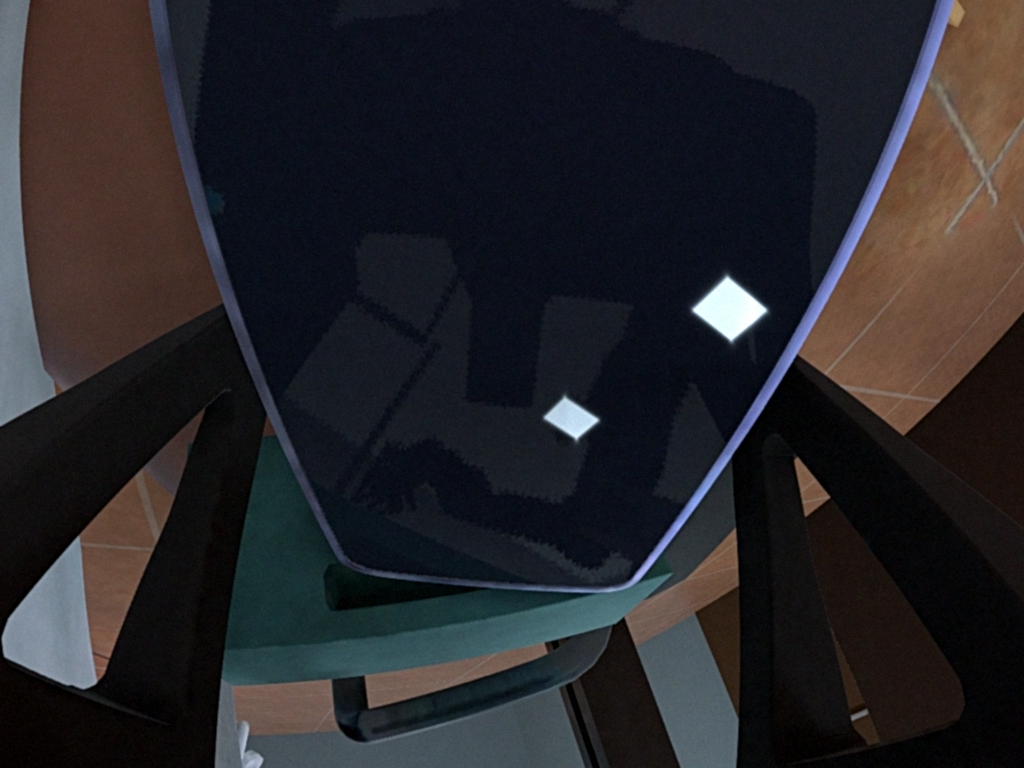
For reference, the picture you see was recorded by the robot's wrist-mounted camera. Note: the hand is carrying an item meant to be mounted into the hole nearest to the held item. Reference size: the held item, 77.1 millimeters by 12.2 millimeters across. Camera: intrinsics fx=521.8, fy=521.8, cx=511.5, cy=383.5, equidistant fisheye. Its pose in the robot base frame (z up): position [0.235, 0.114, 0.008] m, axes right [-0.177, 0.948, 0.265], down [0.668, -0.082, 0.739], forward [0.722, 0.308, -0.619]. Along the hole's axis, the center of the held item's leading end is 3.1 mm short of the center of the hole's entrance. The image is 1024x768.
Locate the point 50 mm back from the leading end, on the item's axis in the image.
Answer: x=498, y=468
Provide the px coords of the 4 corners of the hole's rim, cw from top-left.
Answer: x=321, y=564, x=592, y=523, x=607, y=563, x=327, y=611
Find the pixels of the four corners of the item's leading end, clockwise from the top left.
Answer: x=367, y=536, x=611, y=555, x=613, y=594, x=360, y=574
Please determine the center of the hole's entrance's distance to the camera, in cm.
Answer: 14.3 cm
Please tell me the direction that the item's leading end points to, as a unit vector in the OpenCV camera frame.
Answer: [-0.08, 0.66, 0.74]
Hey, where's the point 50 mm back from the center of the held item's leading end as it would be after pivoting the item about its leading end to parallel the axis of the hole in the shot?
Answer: x=525, y=466
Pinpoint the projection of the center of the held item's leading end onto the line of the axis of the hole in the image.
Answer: x=470, y=564
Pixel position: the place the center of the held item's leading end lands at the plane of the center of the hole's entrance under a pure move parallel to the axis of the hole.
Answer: x=486, y=572
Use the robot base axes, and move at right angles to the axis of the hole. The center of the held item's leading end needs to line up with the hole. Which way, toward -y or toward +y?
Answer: -y
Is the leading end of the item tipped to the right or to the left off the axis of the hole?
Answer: Right
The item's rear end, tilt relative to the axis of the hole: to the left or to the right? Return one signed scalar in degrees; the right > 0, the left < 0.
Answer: -5.4
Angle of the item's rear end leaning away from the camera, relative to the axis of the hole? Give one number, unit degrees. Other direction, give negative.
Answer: -2.4
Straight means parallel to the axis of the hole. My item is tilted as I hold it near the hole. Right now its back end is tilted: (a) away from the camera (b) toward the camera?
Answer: b
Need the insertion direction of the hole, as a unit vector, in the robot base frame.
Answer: [1.00, 0.00, 0.00]
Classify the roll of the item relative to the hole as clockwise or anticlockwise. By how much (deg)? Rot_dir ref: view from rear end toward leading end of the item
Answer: Clockwise, 17.7 deg
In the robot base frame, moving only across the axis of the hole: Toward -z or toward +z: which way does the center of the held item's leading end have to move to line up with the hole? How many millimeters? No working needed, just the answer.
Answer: -z, 2.0 mm
